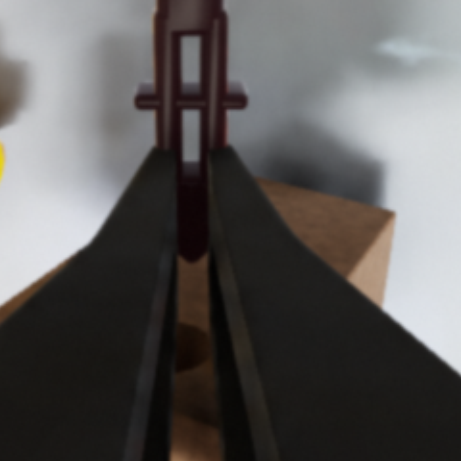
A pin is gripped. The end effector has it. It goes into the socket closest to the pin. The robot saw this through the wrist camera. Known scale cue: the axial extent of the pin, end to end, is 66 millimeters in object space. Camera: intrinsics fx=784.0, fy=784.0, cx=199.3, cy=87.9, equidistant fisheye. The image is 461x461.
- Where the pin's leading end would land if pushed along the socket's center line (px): [191, 335]
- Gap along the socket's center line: 0.0151 m
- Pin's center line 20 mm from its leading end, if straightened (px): [192, 140]
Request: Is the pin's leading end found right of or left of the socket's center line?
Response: Right
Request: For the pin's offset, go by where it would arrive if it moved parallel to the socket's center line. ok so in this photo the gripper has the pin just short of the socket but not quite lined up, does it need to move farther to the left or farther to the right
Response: farther to the left
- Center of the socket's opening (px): [173, 346]
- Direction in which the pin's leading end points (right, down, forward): [0.00, 0.94, 0.35]
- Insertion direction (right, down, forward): [-0.01, 0.94, 0.35]
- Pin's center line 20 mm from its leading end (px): [191, 141]
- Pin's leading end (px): [191, 259]
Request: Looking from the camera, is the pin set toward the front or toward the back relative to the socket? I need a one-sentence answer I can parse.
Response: It is set toward the back.
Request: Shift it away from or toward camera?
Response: Toward
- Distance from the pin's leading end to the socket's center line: 0.0040 m
